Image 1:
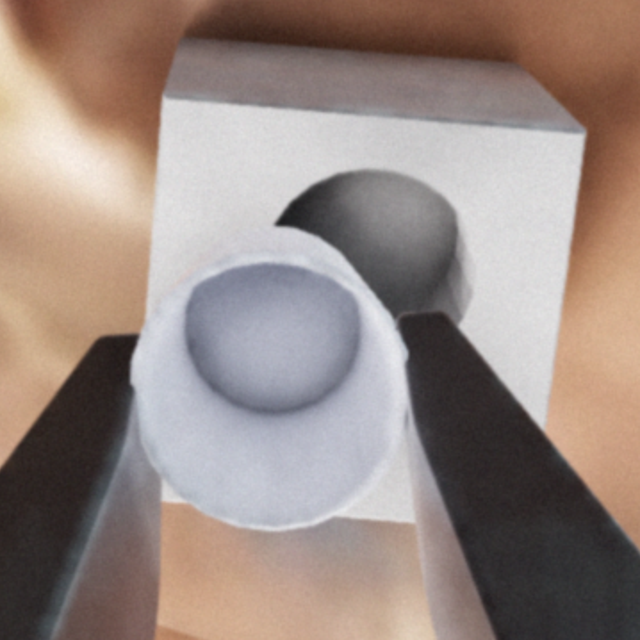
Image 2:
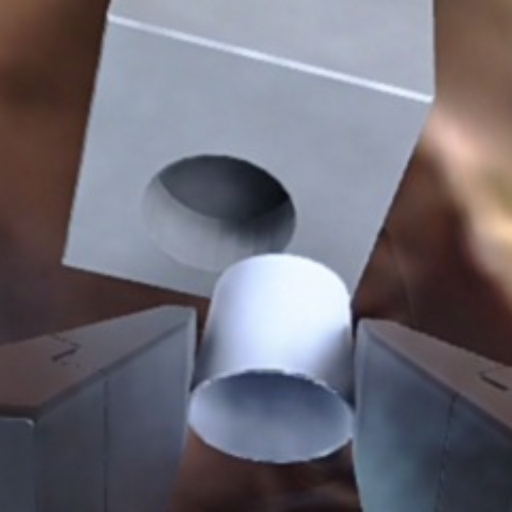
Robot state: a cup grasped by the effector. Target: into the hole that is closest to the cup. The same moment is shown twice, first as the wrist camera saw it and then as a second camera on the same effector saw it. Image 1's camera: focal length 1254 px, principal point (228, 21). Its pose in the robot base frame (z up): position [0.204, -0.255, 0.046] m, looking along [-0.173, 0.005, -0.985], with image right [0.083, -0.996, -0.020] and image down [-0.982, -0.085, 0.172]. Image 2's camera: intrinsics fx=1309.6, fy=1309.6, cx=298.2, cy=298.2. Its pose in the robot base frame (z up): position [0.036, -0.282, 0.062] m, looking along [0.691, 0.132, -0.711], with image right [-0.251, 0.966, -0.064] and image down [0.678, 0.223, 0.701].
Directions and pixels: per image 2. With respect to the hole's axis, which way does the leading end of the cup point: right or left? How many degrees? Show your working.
Leading end at (282, 295)
10 mm back along its center line: (276, 356)
If it were straight, that would be at (276, 349)
The difference has a component of 1.3 px right
At about 7.75 px/mm, that's 1.3 / 7.75 = 0.2 mm
Its tail end leans asin(0.2 / 10) = 1° that way, so its leading end points left
Answer: Left, 1 deg

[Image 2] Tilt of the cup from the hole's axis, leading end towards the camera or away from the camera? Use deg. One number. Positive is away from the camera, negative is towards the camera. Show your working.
If it were straight, the cup would be seen about 45° from end-on
It's seen about 52° from end-on
Its tail end leans 52 - 45 = 7° away from the camera, so its leading end points towards the camera
Answer: -7

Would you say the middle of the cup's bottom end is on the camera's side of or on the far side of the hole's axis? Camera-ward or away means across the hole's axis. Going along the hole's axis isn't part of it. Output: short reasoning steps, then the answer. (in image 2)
Image 2: leading end at (282, 295), hole at (218, 216)
Image 1: leading end at (272, 321), hole at (369, 271)
Let g be the gap along the axis, d the offset away from image 2's camera, and s the offset to the right in image 2
s ≈ 10.1 mm
In image 2 it looks 9.1 mm out along the axis: 0.66 g + 0.75 d - 0.03 s = 9.1
In image 1 it looks 2.4 mm out along the axis: 0.37 g - 0.91 d - 0.19 s = 2.4
Solving: g = 13.4 mm, d = 0.7 mm
Answer: Far side
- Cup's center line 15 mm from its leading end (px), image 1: (270, 373)
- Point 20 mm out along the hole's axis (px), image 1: (390, 356)
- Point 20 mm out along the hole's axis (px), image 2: (201, 317)
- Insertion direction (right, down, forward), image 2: [0.06, -0.70, 0.71]
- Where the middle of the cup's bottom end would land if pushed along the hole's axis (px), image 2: (289, 229)
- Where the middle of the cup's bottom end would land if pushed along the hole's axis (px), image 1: (270, 268)

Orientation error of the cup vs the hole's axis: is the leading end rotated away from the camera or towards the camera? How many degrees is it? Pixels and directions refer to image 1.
Away, 8 deg
